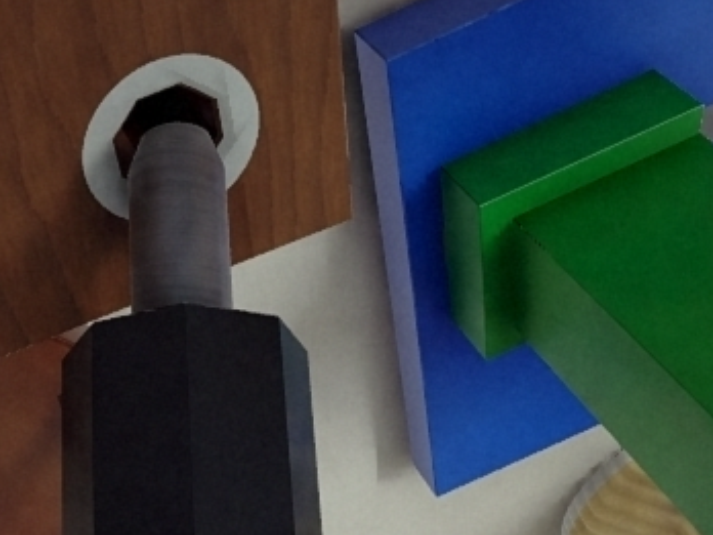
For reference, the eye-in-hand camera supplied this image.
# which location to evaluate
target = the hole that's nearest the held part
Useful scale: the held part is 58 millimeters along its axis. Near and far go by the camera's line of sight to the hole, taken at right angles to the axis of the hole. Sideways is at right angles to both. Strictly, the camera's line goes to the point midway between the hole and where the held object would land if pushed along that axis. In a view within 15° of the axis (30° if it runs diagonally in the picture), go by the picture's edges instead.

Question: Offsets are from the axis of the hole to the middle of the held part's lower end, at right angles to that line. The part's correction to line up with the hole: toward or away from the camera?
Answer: Away

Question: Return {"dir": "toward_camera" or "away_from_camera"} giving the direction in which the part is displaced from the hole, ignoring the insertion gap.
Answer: {"dir": "toward_camera"}

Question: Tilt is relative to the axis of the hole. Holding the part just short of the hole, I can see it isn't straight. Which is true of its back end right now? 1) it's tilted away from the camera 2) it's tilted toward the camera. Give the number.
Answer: 1

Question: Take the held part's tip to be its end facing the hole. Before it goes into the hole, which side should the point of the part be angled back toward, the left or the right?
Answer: It should be angled back toward the left.
